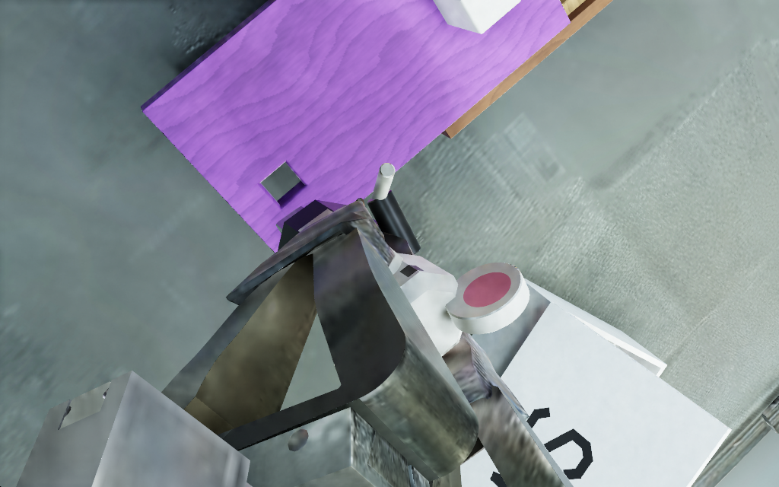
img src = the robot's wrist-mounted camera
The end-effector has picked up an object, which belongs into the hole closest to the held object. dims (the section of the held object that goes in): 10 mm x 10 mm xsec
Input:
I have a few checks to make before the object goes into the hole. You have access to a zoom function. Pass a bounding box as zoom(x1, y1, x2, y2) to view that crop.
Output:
zoom(200, 160, 320, 280)
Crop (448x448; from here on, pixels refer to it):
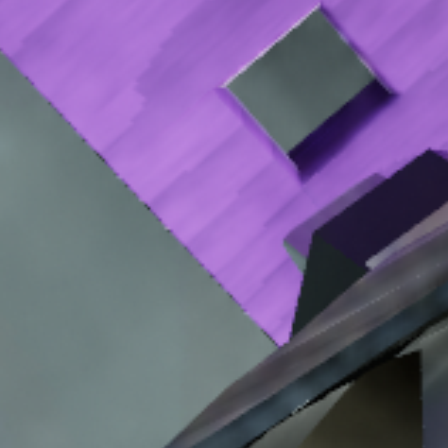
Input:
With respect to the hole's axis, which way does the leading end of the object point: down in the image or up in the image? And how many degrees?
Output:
5° down
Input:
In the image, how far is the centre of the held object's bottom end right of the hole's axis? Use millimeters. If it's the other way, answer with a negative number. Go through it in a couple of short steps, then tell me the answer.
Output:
Leading end at [342, 240], hole at [311, 92]
Gap along the axis ≈ 24.0 mm
Pushed straight in, it lands at [271, 147]
Its miss has a component of 43.3 px left
Scale that way ≈ 10.79 px/mm
Offset = 43.3 / 10.79 = 4.0 mm
So: -4.0
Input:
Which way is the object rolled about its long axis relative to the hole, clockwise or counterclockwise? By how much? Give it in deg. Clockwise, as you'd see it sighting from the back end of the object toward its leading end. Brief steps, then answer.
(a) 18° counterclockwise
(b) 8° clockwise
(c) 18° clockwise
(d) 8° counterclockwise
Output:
Across its leading end, its midline runs from [303, 268] to [380, 212]
Matched to the hole, that would run from [306, 273] to [377, 207]
So it's rolled about 8° clockwise
So: b
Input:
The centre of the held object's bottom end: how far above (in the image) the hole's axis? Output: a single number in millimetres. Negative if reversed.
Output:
-4.8
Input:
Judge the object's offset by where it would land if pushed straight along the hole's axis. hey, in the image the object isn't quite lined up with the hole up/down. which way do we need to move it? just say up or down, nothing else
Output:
up
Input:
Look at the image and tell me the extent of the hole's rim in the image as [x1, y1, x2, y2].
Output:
[222, 5, 398, 178]
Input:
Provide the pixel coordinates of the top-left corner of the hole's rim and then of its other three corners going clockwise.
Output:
[222, 89], [322, 5], [398, 96], [301, 178]
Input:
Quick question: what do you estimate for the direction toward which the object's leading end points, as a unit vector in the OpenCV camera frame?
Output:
[-0.46, -0.28, 0.84]
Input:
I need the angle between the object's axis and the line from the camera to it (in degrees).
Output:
26
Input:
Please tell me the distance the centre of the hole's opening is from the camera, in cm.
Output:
26.1 cm
